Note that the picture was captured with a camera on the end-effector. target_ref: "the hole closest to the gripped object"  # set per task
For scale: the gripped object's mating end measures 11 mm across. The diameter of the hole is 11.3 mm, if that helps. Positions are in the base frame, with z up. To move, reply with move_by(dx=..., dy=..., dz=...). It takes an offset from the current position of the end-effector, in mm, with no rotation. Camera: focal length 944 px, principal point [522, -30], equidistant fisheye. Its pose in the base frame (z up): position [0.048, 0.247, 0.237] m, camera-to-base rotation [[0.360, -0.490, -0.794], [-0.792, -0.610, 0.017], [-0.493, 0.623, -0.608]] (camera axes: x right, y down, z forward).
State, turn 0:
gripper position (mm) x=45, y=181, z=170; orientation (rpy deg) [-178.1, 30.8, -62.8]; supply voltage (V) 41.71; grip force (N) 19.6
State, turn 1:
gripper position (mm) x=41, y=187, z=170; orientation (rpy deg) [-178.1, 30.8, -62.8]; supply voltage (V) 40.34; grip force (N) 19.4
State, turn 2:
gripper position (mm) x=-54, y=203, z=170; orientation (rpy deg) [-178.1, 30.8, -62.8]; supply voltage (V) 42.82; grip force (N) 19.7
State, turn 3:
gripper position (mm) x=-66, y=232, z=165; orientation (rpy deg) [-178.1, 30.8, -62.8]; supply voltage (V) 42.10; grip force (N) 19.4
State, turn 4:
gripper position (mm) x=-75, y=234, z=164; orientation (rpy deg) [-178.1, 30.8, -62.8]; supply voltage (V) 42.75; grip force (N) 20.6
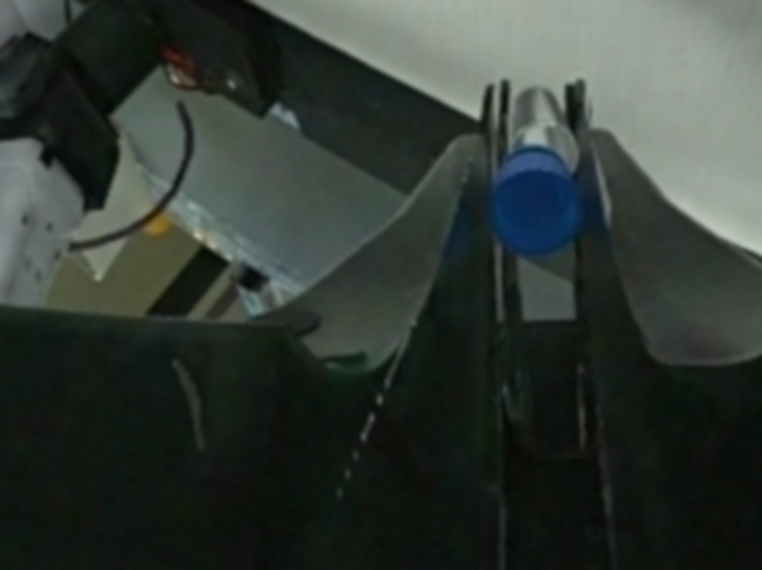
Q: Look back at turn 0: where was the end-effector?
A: x=45, y=181, z=170
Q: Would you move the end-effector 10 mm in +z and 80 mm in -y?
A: move_by(dx=0, dy=-80, dz=10)
